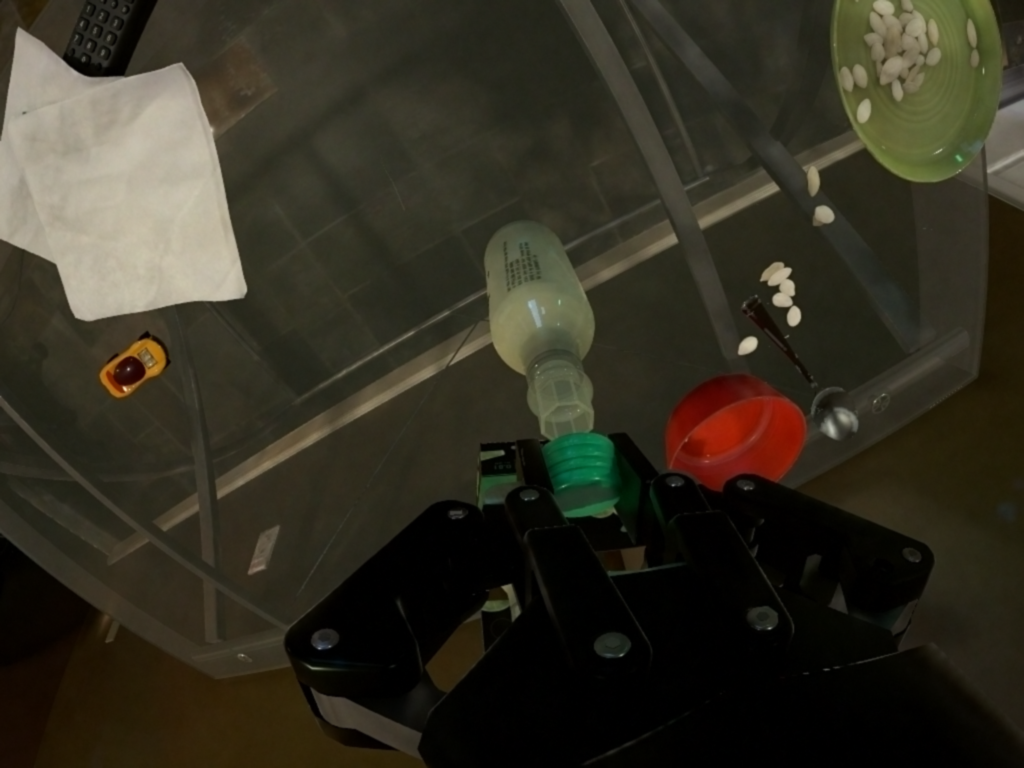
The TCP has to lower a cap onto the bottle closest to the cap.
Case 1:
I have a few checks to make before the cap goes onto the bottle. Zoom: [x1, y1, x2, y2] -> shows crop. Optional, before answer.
[470, 350, 660, 540]
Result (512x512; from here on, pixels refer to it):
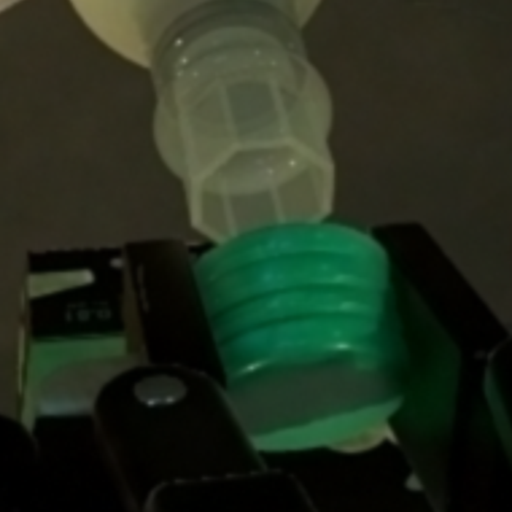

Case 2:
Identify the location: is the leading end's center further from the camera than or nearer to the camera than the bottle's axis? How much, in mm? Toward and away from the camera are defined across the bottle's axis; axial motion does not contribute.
nearer, 2.5 mm

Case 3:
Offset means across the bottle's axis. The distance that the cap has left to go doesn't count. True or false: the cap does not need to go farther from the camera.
False

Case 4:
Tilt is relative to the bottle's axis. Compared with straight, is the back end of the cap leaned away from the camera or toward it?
Away from the camera

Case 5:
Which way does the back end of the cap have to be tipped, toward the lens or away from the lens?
Toward the lens

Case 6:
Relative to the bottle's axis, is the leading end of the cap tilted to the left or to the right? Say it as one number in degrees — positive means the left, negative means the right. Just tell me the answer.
-3

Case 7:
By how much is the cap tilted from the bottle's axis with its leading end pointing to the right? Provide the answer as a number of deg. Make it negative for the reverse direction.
3

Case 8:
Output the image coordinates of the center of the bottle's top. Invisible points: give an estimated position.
[262, 196]

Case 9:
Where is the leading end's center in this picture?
[284, 278]

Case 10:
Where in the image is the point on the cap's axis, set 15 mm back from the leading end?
[302, 388]

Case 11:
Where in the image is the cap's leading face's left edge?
[179, 298]

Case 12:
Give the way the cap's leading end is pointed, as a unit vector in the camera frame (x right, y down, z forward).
[-0.08, -0.77, 0.64]

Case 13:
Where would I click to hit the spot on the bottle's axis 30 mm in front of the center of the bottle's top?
[302, 363]

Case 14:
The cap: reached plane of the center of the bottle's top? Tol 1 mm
no

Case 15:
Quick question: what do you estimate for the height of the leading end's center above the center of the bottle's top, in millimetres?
18.3 mm

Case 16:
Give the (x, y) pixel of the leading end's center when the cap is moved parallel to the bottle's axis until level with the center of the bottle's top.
[260, 182]

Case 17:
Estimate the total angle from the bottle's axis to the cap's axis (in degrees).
14 degrees
